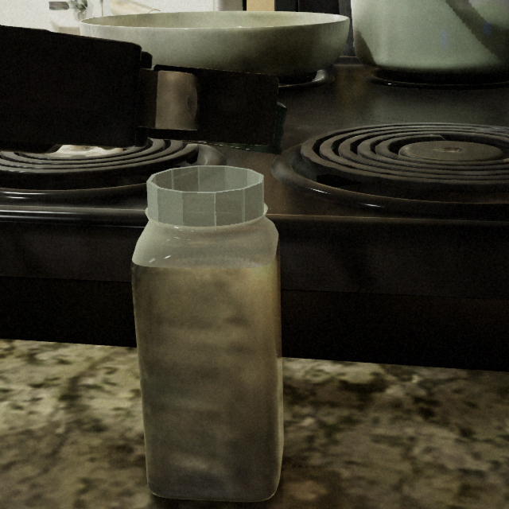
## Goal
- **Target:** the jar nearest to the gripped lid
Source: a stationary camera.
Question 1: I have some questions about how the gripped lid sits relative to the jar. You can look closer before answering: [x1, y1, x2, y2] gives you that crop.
[100, 60, 320, 280]
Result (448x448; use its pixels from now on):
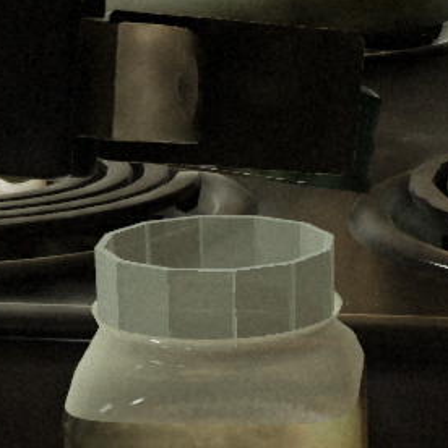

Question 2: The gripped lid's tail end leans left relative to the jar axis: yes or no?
no

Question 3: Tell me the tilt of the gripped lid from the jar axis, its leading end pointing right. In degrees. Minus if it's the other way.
-9

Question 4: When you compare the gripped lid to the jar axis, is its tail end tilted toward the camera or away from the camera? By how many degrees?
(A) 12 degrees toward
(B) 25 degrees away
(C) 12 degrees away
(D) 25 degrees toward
C

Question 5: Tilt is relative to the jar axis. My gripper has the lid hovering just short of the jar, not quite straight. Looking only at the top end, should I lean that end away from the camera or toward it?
Toward the camera.
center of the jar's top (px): (215, 241)
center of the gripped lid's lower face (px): (232, 174)
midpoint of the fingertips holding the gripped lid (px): (318, 112)
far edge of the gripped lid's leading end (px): (227, 175)
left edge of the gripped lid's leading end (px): (92, 154)
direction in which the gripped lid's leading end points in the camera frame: [-0.15, 0.98, 0.11]
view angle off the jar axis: 76 degrees
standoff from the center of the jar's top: 10.8 mm
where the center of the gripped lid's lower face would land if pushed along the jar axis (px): (233, 239)
